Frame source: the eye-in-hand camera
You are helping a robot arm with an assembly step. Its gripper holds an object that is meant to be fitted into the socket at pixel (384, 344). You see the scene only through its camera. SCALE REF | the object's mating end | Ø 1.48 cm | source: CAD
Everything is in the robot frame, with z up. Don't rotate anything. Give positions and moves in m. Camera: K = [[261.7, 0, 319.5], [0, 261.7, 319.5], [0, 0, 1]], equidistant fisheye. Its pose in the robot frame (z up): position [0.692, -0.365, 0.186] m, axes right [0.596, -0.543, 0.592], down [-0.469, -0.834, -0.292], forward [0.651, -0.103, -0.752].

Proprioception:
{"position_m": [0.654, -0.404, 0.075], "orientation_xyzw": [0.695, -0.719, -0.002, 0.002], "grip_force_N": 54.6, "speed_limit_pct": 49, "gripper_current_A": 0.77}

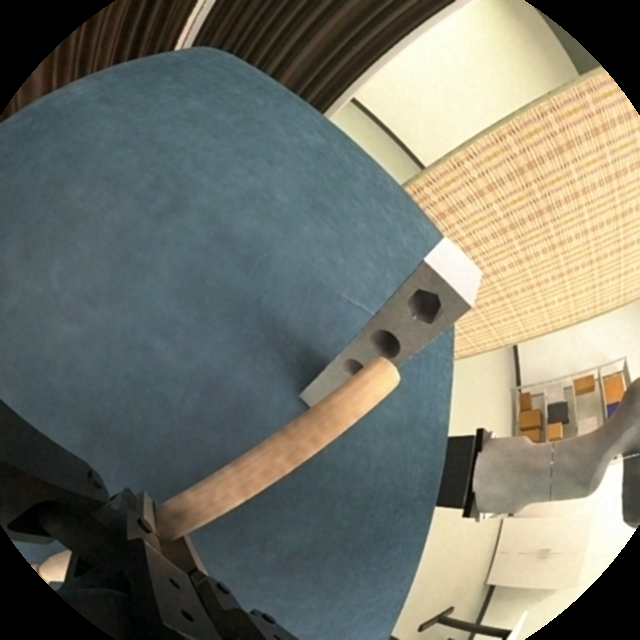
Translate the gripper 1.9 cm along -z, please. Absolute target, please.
[0.654, -0.404, 0.056]
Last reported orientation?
[0.695, -0.719, -0.002, 0.002]
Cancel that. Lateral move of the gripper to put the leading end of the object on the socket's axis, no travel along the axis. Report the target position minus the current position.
[0.000, 0.002, -0.013]
